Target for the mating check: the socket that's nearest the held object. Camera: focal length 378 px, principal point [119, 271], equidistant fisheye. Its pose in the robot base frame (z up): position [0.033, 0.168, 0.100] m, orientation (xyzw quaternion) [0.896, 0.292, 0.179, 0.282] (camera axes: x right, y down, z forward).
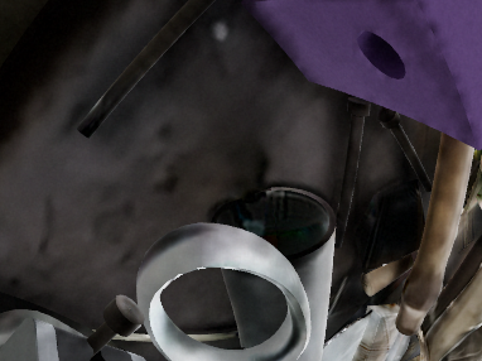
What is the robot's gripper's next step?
Shift the held object 2 mm farther from the camera. Then guide it straight in.
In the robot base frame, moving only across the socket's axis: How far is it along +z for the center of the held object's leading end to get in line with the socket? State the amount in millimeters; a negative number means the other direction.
-1
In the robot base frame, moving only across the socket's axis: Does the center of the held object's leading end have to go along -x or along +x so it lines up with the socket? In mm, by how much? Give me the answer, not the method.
1 mm +x
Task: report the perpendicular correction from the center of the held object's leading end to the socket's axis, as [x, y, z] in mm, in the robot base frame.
[1.3, 0.0, -1.4]
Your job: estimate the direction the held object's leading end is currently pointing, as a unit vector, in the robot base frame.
[0.01, 1.00, 0.02]
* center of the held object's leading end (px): [130, 309]
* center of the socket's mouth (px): [380, 55]
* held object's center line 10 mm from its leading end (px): [100, 337]
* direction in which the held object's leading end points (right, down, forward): [0.63, -0.66, -0.41]
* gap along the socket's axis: 71 mm
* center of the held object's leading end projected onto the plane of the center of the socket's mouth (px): [382, 51]
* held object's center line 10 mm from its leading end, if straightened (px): [100, 338]
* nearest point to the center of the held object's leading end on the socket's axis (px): [134, 307]
